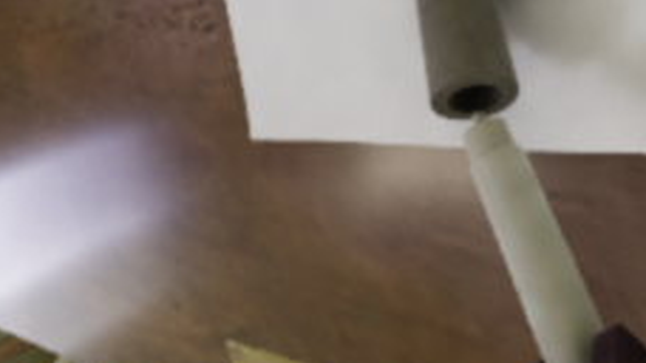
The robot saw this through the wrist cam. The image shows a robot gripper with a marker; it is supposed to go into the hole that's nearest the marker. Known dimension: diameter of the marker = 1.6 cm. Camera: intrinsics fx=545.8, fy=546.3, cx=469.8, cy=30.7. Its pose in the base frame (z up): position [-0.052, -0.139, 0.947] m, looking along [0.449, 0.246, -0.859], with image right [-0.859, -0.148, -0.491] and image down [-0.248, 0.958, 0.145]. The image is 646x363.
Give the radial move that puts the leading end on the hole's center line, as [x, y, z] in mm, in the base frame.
[-0.5, -1.7, 1.4]

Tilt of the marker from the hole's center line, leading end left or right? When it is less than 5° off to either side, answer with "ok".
left

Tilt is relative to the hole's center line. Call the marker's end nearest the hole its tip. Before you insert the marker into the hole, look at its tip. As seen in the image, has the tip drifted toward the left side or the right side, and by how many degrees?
The left side, 11 degrees

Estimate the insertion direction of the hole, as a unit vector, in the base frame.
[0.60, -0.60, -0.53]
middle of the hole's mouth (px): (475, 99)
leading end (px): (476, 112)
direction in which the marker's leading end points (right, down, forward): [-0.34, -0.75, 0.57]
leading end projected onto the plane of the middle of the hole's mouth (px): (475, 102)
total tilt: 11°
